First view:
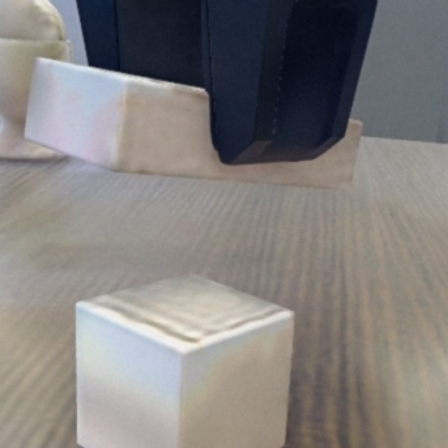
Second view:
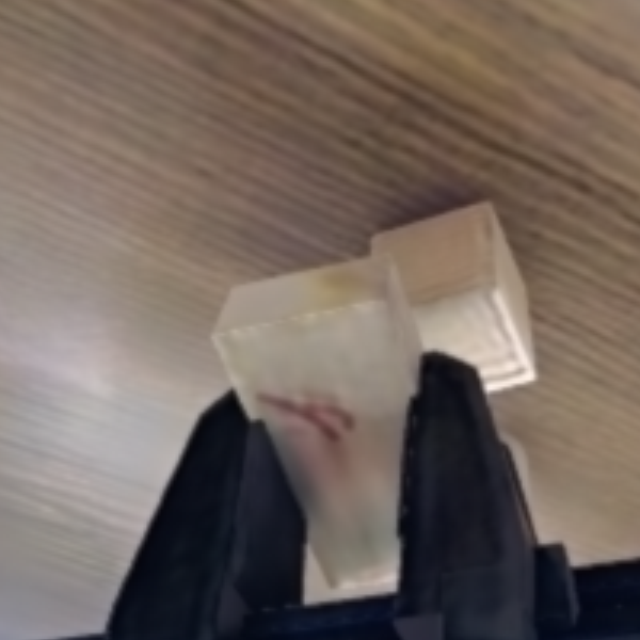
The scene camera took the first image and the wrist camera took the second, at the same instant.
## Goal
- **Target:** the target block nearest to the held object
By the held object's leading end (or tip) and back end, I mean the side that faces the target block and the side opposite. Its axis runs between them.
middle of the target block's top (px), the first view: (188, 305)
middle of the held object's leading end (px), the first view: (201, 168)
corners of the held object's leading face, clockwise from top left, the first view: (21, 140), (260, 164), (351, 191), (112, 173)
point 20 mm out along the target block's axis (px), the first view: (192, 199)
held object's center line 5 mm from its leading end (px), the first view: (205, 143)
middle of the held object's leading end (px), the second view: (362, 403)
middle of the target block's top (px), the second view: (452, 352)
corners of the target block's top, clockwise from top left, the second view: (361, 322), (496, 284), (539, 381), (413, 412)
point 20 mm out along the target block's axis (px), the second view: (453, 427)
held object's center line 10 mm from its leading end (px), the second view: (356, 440)
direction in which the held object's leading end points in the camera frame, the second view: [0.07, -0.47, 0.88]
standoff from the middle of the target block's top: 22 mm
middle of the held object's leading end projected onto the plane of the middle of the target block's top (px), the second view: (370, 320)
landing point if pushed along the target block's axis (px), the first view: (197, 273)
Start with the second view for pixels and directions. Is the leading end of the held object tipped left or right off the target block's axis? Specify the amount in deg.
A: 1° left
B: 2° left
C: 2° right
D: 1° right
C
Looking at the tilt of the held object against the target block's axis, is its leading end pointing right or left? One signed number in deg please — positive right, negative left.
2
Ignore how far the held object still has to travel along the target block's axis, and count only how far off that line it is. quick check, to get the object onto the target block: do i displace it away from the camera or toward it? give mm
away from the camera, 8 mm
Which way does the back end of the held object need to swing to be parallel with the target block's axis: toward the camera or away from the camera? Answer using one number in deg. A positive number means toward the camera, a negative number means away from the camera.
-8
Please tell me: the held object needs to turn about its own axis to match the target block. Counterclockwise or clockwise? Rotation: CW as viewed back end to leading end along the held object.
counterclockwise
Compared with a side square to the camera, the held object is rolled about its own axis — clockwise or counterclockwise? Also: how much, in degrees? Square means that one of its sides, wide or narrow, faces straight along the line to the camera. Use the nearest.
counterclockwise, 25°
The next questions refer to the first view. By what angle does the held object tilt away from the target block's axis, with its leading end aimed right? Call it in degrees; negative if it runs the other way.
-7
